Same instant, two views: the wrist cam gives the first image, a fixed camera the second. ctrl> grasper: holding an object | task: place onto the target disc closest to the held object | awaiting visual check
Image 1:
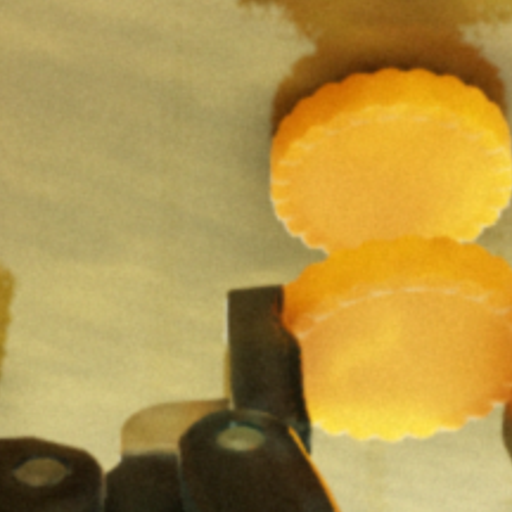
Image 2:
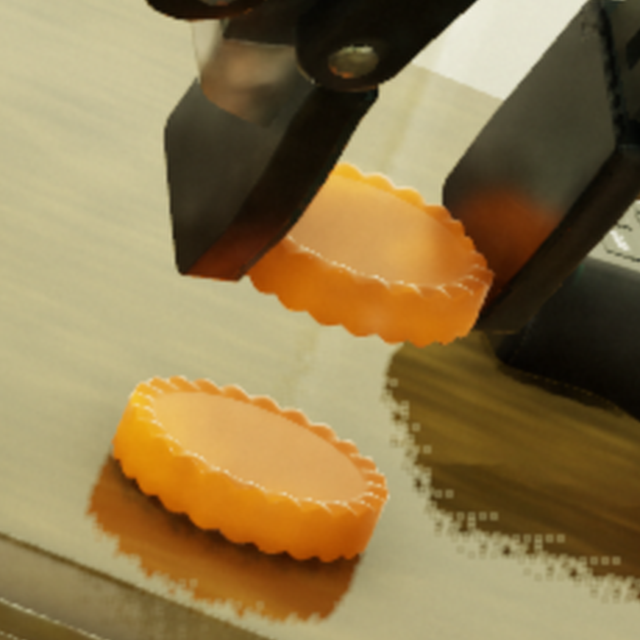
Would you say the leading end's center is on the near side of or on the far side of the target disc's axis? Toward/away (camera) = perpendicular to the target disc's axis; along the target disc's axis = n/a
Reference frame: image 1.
Near side
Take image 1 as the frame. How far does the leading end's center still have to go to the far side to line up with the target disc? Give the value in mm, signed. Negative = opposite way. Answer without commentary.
1.8
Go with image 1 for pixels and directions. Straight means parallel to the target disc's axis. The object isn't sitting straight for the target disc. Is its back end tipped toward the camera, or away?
Toward
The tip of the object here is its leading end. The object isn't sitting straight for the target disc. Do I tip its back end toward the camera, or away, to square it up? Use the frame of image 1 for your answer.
Away
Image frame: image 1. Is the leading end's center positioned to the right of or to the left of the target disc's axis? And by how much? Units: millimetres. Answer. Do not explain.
0.0 mm
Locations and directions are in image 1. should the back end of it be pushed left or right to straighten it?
left
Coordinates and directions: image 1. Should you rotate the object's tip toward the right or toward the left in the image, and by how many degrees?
Toward the right, 4°
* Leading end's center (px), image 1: (396, 322)
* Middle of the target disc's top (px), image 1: (390, 191)
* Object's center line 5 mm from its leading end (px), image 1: (401, 354)
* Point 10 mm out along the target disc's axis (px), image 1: (393, 250)
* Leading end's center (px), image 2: (342, 274)
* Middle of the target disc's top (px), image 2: (261, 441)
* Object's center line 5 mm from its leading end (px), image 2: (357, 236)
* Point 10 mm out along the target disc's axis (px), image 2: (293, 365)
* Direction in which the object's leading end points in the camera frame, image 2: [-0.35, 0.84, 0.41]
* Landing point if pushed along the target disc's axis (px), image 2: (269, 448)
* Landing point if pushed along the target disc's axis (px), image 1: (390, 182)
